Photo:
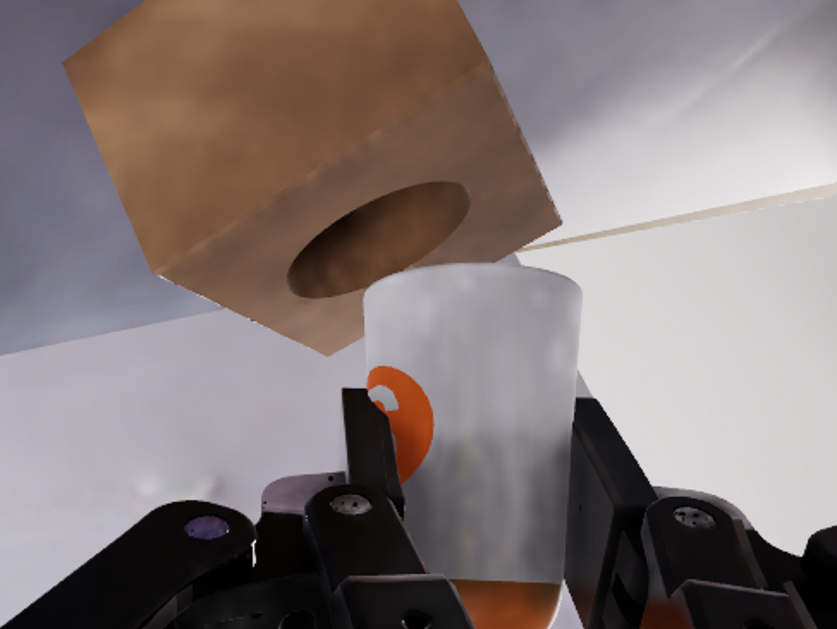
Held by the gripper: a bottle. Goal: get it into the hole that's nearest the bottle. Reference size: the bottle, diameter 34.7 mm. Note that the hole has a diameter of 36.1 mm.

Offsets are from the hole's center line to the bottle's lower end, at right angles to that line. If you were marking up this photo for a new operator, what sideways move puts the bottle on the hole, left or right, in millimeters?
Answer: Left, 10.0 mm
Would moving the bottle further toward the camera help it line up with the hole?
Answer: No
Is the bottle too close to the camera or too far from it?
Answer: Too close
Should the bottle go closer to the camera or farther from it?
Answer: Farther
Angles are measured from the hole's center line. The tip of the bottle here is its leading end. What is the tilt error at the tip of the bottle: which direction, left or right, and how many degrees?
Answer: Right, 26°
